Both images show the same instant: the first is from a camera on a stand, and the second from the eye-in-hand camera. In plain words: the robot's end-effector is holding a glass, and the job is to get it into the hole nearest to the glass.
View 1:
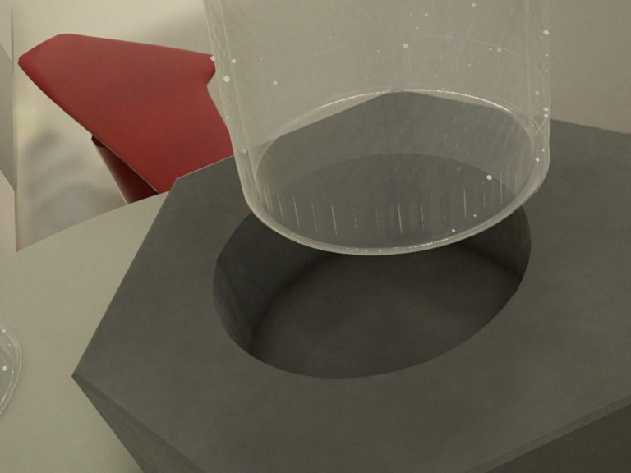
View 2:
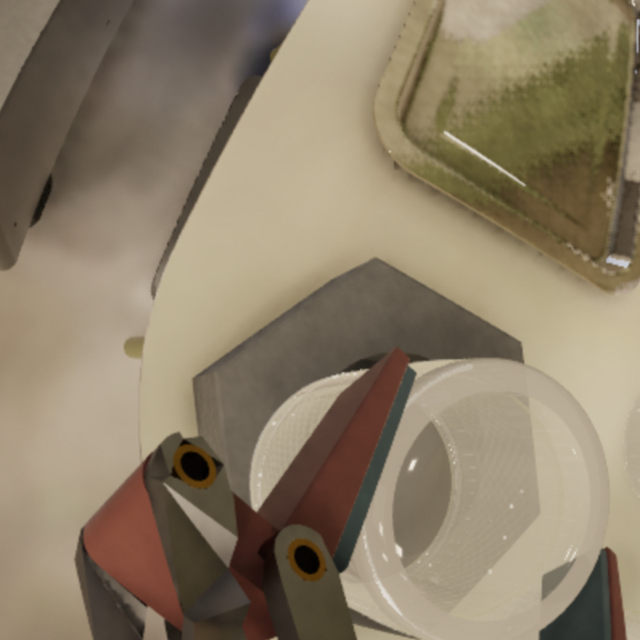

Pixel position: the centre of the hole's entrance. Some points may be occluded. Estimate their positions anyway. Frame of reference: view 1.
(363, 248)
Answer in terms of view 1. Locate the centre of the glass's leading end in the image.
(390, 158)
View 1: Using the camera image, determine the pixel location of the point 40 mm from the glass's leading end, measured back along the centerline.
(375, 15)
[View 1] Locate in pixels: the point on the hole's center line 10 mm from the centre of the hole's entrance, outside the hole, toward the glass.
(355, 219)
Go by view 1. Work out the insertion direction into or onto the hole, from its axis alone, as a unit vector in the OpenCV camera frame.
[0.25, 0.74, 0.63]
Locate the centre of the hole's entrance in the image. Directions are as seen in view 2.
(400, 456)
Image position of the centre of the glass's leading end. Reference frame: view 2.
(360, 484)
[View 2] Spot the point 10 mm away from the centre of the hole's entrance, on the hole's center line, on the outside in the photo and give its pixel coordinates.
(413, 457)
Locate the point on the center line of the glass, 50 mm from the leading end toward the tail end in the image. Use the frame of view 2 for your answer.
(420, 495)
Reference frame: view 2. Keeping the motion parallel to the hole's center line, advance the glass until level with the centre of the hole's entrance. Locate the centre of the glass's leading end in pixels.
(348, 481)
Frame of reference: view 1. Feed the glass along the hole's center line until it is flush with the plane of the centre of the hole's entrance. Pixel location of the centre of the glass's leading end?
(397, 189)
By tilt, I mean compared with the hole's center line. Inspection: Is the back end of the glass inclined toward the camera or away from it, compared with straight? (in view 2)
The back end is inclined 5.6° toward the camera.
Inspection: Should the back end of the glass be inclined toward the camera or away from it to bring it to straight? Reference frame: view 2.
The back end should be inclined 5.6° away from the camera.
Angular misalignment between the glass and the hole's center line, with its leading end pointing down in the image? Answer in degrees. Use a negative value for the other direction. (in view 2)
1.1
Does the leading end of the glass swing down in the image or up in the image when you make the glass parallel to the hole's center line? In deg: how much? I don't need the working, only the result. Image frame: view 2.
Up, 1.1°
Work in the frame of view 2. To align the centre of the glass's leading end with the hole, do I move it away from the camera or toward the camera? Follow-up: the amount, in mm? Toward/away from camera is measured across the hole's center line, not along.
Away, 20 mm
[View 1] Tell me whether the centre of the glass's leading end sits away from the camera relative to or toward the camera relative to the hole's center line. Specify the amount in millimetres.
Away, 21 mm
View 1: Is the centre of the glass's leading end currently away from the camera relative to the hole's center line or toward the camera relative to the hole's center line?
Away
